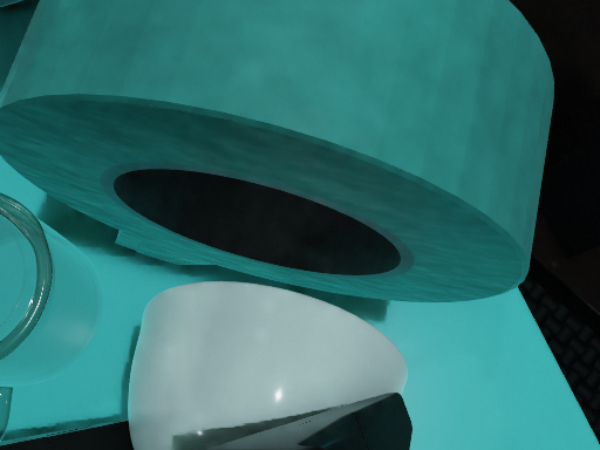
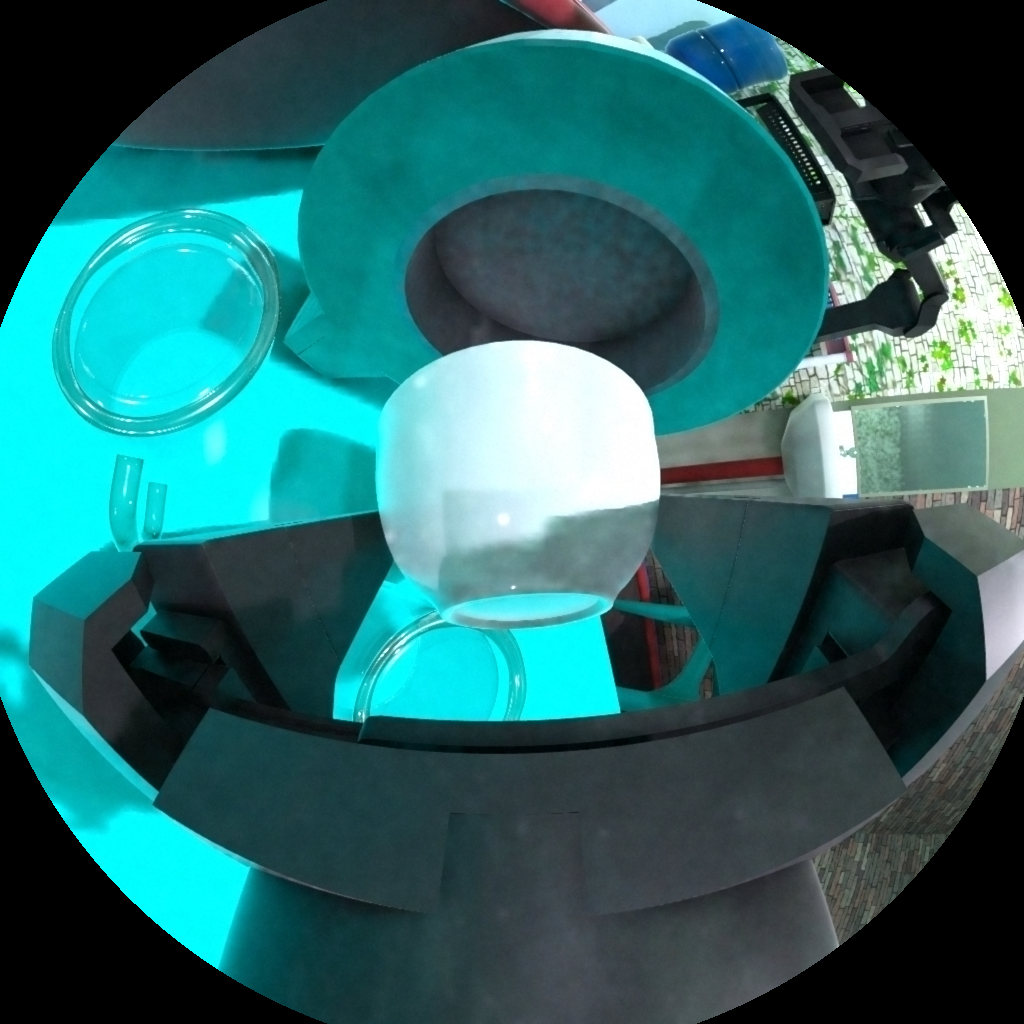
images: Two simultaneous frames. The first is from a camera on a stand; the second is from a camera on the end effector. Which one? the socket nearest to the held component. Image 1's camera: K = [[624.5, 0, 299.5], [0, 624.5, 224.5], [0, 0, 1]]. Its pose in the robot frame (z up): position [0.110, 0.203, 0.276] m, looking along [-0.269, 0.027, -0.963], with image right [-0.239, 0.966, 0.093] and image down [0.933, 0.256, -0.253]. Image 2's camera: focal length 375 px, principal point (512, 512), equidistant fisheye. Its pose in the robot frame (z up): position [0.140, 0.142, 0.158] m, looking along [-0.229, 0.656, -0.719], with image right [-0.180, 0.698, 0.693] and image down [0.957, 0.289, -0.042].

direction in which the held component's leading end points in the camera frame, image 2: [-0.05, -0.89, 0.46]
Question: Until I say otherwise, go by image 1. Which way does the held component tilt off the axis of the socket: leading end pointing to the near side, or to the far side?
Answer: far side
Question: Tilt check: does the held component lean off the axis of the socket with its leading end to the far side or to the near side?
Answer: far side
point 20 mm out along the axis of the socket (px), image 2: (540, 378)
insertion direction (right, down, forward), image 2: [0.18, -0.96, 0.23]
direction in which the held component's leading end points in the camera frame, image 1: [0.20, -0.80, 0.57]
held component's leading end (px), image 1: (273, 351)
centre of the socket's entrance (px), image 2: (550, 322)
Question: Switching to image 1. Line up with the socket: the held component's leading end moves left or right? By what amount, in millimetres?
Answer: 14.1 mm left
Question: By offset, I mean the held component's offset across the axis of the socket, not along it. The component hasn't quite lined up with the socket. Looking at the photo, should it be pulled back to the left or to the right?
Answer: It should be pulled back to the left.
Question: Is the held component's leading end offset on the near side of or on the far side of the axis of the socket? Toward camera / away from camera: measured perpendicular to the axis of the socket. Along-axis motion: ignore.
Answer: far side
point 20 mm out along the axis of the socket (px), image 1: (238, 296)
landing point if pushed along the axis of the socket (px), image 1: (297, 257)
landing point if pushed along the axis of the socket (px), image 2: (532, 368)
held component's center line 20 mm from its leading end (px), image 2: (519, 509)
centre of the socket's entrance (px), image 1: (257, 230)
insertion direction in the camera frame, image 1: [0.24, -0.93, 0.27]
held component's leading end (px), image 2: (515, 450)
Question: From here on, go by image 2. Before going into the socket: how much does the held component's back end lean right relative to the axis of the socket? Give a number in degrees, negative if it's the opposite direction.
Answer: 12
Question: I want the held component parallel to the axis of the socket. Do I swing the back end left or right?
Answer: left
